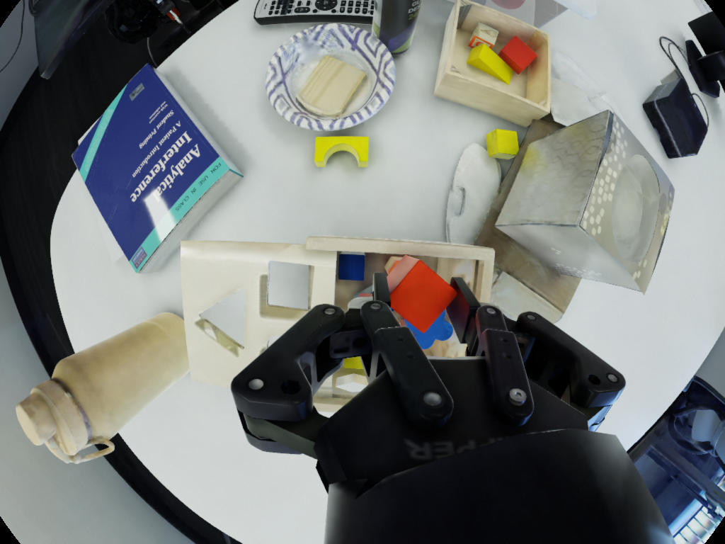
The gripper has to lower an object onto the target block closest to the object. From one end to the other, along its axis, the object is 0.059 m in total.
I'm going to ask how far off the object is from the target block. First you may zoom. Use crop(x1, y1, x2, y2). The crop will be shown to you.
crop(340, 230, 450, 340)
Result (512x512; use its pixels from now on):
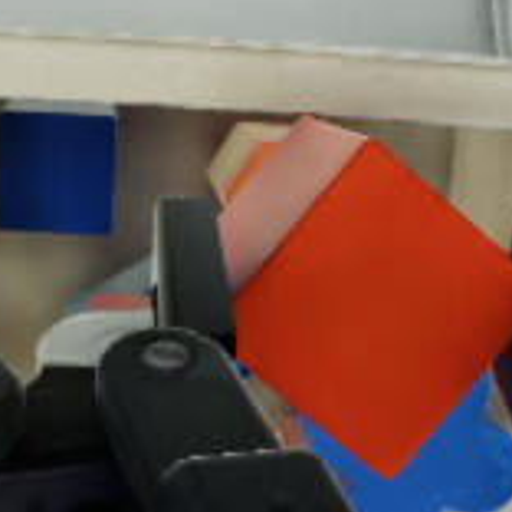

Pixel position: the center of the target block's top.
(290, 201)

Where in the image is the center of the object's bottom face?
(314, 243)

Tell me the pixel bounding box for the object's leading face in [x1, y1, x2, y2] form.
[182, 109, 443, 373]

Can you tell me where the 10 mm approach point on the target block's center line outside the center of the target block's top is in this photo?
(296, 208)

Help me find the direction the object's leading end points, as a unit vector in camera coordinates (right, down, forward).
[0.00, -0.10, 0.99]

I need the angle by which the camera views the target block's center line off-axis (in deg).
11

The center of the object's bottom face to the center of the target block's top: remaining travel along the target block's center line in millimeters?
Hard to tell when looking along the axis: roughly 72 to 102 mm. A side view would help.

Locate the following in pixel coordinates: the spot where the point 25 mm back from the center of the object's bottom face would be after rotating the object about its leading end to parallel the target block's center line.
(341, 273)

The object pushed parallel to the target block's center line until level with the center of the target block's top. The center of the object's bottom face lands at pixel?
(259, 182)

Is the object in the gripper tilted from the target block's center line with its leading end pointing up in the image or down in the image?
Down

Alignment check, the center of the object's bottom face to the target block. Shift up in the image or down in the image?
Down

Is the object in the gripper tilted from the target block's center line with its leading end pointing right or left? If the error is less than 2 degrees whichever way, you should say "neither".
neither

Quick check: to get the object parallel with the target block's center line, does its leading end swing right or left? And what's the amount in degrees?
0 degrees
